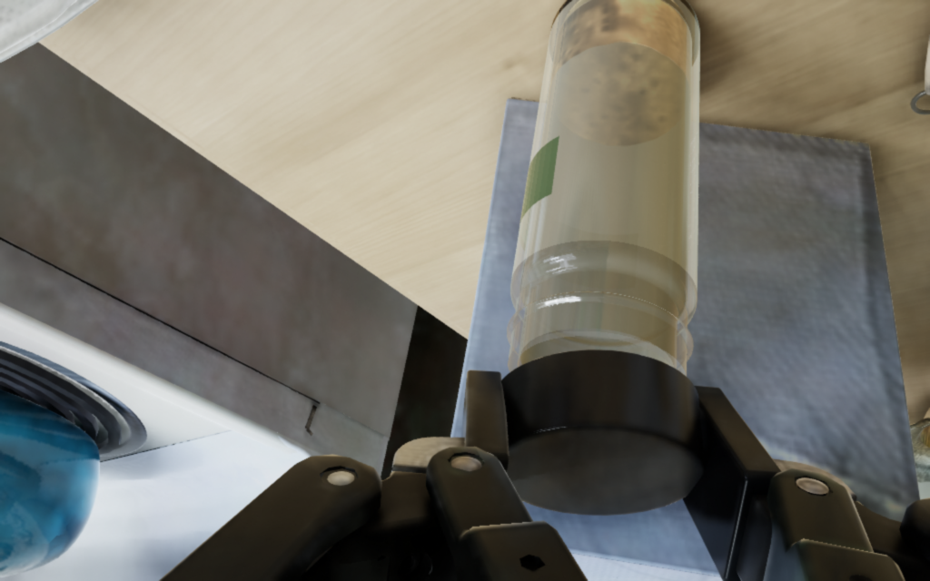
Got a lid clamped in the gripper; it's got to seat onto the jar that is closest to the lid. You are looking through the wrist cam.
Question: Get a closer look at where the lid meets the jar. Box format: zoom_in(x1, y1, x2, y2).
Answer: zoom_in(420, 210, 740, 530)
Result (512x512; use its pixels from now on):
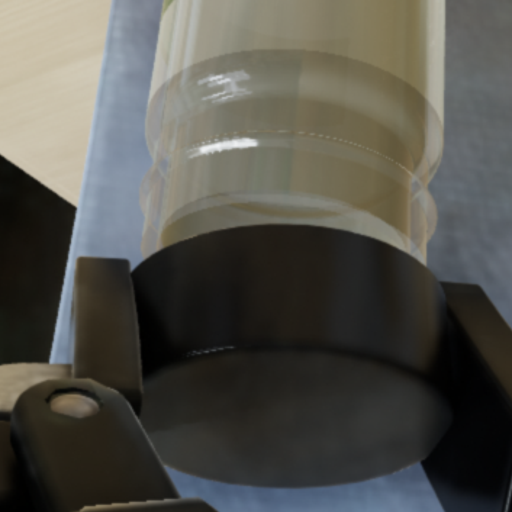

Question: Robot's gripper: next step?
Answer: Tilt the lid's tail end 5° to the left and 5° further from the camera, pivoting on its leading end. Shift the lid 2 mm nearer to the camera. Then guide it straight on.
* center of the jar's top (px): [280, 264]
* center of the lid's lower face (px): [278, 310]
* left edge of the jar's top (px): [140, 250]
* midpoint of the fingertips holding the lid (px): [264, 334]
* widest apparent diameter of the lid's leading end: 328 px
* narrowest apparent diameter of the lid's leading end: 162 px
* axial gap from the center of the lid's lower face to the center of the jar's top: 6 mm
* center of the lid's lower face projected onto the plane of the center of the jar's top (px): [281, 271]
